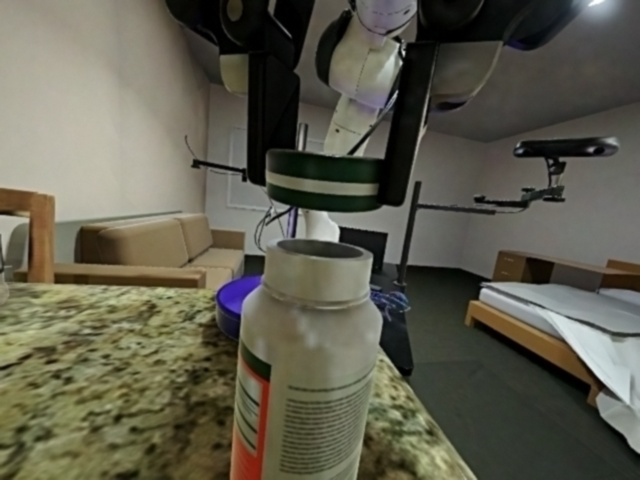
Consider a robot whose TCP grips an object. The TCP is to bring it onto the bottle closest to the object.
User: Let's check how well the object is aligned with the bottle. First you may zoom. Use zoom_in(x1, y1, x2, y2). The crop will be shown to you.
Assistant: zoom_in(220, 130, 400, 310)
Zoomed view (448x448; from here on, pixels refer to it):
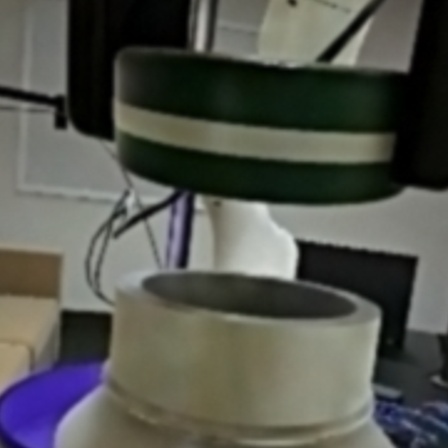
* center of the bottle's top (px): (249, 292)
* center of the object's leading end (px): (261, 166)
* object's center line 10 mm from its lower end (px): (268, 91)
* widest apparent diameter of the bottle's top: 266 px
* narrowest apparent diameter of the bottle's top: 50 px
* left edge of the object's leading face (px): (120, 152)
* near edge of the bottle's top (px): (246, 322)
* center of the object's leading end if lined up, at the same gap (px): (264, 167)
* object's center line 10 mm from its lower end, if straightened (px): (270, 92)
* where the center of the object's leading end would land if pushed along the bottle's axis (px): (246, 291)
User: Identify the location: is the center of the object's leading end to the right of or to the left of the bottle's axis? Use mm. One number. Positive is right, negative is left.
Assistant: -0.4
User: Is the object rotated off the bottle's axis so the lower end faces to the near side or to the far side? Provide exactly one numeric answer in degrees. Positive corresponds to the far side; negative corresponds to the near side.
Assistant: 14
